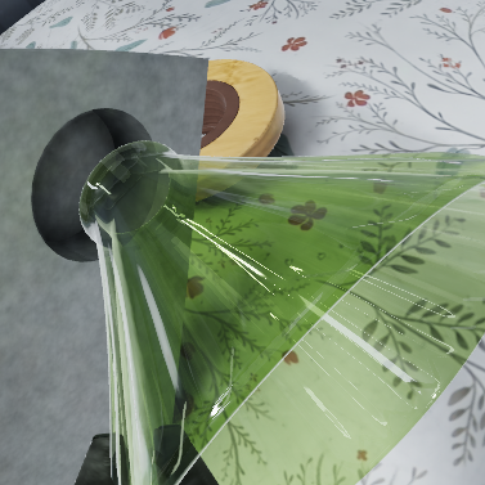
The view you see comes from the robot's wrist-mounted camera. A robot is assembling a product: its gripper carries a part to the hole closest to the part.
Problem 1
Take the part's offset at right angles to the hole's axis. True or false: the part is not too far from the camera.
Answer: False
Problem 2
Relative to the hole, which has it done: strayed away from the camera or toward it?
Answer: away
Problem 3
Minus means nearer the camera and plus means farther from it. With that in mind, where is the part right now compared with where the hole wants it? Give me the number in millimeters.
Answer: +5.7 mm
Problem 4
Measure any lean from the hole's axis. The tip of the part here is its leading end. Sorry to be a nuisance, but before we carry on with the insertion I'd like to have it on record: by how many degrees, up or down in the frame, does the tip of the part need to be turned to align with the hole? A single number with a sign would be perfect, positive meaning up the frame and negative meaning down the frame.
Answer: -15°
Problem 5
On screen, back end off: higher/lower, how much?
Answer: Lower, 15°
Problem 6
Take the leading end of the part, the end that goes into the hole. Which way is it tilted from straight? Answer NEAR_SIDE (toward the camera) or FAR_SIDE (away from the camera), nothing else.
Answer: FAR_SIDE
